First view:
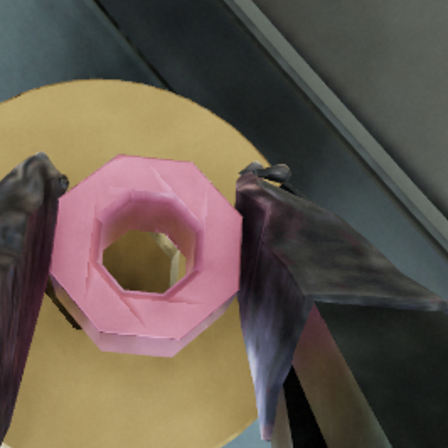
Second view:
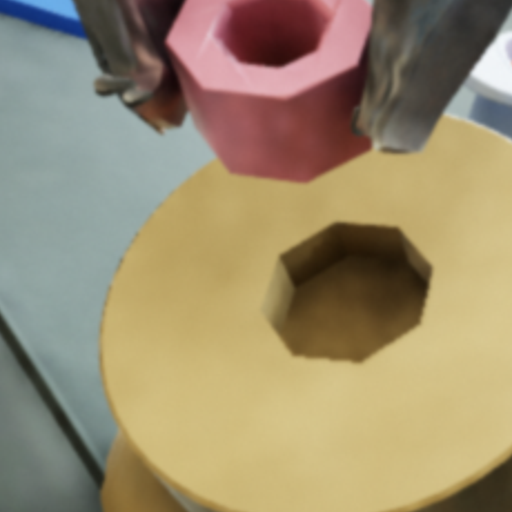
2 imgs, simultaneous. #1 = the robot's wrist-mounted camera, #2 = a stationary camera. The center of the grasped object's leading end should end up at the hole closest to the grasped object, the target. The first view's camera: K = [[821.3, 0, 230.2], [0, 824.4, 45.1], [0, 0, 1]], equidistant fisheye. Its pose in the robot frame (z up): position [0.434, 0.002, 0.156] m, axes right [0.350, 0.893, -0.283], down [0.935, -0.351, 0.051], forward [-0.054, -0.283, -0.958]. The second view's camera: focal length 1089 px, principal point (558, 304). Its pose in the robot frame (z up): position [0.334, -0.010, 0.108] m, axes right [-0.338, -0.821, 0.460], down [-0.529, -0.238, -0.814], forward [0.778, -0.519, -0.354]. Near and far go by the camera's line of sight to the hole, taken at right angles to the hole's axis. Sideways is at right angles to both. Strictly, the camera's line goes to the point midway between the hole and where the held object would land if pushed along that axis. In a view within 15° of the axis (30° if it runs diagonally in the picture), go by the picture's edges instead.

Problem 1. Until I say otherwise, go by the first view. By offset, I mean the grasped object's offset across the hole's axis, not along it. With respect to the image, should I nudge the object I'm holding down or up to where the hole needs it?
up
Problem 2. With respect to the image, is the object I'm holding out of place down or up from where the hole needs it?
down
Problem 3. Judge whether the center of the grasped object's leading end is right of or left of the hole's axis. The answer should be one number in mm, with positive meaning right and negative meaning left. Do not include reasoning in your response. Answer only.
2
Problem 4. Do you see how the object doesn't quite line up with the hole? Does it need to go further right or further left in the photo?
It needs to go further left.
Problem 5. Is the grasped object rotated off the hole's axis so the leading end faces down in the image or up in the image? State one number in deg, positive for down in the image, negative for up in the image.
-1
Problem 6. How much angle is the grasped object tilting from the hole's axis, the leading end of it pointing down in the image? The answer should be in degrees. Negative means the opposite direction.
-1
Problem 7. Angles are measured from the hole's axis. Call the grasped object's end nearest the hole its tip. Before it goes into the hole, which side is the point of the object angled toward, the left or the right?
It's angled toward the right.
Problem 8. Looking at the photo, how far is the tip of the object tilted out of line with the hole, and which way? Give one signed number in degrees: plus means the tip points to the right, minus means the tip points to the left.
5°
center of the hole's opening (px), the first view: (110, 265)
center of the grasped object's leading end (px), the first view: (142, 273)
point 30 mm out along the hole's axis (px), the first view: (134, 199)
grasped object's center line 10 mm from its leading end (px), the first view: (146, 251)
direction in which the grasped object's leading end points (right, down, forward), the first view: [-0.14, 0.49, 0.86]
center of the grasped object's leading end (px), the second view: (293, 113)
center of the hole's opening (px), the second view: (347, 289)
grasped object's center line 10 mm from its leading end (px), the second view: (277, 46)
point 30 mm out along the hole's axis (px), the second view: (282, 129)
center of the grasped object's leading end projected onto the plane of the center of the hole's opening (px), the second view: (343, 241)
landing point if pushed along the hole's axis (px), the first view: (121, 313)
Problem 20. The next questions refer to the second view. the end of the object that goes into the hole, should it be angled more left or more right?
right
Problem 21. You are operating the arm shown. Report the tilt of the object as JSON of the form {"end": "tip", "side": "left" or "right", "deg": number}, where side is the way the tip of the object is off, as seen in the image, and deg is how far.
{"end": "tip", "side": "left", "deg": 5}
